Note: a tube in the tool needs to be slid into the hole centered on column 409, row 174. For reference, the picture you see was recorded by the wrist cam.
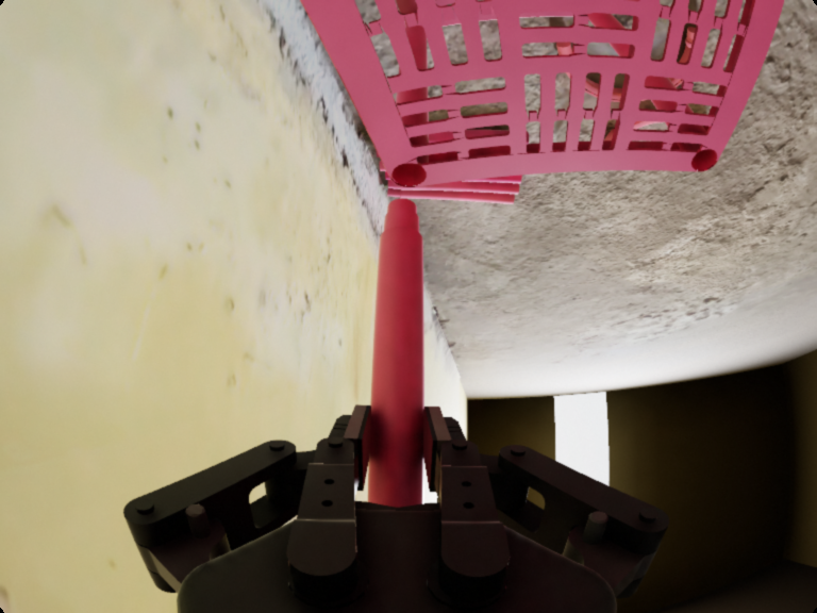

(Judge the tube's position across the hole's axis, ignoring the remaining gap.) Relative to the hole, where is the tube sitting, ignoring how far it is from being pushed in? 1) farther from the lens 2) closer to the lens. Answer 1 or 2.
1
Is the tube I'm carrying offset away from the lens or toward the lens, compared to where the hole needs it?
It's offset away from the lens.
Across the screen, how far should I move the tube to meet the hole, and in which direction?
3.6 mm to the right
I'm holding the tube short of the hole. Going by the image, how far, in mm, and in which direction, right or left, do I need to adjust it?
3.6 mm, right
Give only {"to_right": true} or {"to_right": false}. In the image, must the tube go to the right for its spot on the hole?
{"to_right": true}
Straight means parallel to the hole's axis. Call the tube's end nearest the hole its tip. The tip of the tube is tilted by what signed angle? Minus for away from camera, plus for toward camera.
-5°
